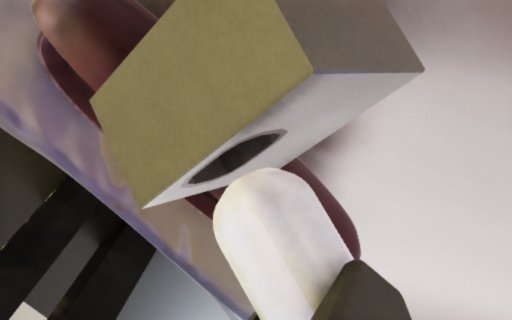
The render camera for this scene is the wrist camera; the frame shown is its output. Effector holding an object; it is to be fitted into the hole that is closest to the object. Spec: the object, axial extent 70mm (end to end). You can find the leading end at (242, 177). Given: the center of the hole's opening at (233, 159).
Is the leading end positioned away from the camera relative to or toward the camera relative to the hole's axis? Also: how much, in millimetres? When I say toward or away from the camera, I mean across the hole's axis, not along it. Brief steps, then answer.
Leading end at (242, 177), hole at (233, 159)
Gap along the axis ≈ 7.9 mm
Pushed straight in, it lands at (226, 146)
Its miss has a component of 14.9 px toward the camera
Scale that way ≈ 0.95 px/mm
Offset = 14.9 / 0.95 = 15.7 mm
=> Toward, 15.7 mm
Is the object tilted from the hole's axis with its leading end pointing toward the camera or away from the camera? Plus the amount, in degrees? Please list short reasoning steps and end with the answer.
If it were straight, the object would be seen about 80° from end-on
It's seen about 83° from end-on
Its tail end leans 83 - 80 = 3° away from the camera, so its leading end points toward the camera
=> Toward, 3 deg
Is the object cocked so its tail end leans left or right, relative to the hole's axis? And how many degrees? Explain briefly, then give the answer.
Leading end at (242, 177)
20 mm back along its center line: (288, 257)
If it were straight, that would be at (284, 260)
The difference has a component of 5.1 px right
At about 4.68 px/mm, that's 5.1 / 4.68 = 1.1 mm
Its tail end leans asin(1.1 / 20) = 3° that way, so its leading end points left
=> Right, 3 deg
